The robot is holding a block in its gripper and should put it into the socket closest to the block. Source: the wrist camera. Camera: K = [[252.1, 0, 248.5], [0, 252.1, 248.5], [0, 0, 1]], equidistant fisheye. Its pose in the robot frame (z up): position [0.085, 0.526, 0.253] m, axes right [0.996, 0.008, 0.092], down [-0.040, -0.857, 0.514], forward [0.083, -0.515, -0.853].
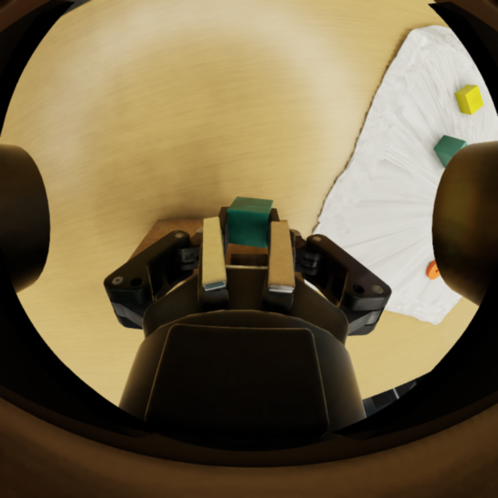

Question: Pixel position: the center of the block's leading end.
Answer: (250, 237)
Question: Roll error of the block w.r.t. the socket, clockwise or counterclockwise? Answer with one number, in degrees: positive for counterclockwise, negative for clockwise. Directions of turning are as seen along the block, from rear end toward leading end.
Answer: -12
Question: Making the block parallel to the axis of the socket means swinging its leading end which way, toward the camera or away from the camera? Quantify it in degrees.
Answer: Toward, 1°
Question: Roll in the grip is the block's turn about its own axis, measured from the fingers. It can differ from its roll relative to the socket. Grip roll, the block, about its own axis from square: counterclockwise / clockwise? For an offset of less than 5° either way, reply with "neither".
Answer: Clockwise
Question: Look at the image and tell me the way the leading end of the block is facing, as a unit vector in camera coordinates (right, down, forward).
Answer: [-0.02, 0.84, 0.53]
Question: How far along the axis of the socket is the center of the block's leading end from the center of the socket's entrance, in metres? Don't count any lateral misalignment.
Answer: 0.0164 m
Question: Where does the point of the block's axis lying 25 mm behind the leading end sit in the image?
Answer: (251, 207)
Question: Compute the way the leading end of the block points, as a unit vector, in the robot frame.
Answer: [-0.01, -1.00, -0.02]
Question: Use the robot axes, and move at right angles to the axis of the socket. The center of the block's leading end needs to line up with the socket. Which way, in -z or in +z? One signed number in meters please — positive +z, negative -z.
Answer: 0.0125
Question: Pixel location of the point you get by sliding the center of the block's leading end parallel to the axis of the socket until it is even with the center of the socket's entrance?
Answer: (250, 254)
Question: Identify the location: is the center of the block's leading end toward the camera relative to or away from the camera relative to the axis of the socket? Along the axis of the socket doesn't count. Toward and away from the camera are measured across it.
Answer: Away
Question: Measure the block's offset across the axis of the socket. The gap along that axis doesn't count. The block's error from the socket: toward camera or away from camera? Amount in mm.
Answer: Away from camera, 12.6 mm.
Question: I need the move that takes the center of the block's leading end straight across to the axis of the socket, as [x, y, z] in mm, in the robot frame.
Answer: [-1.7, 0.0, 12.5]
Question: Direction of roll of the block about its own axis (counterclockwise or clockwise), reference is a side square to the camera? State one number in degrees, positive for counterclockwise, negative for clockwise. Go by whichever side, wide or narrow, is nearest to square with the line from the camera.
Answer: -11
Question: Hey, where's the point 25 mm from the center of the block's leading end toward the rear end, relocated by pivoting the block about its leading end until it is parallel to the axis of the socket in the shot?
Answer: (250, 207)
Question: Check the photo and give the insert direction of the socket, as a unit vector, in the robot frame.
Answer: [0.00, -1.00, 0.00]
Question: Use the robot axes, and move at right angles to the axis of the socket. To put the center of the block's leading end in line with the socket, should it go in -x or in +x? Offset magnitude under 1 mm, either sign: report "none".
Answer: -x
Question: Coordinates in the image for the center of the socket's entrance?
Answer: (249, 263)
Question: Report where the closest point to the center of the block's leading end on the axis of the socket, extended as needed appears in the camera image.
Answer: (249, 245)
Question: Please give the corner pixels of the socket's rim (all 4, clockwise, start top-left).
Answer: (231, 253), (268, 254), (270, 274), (228, 274)
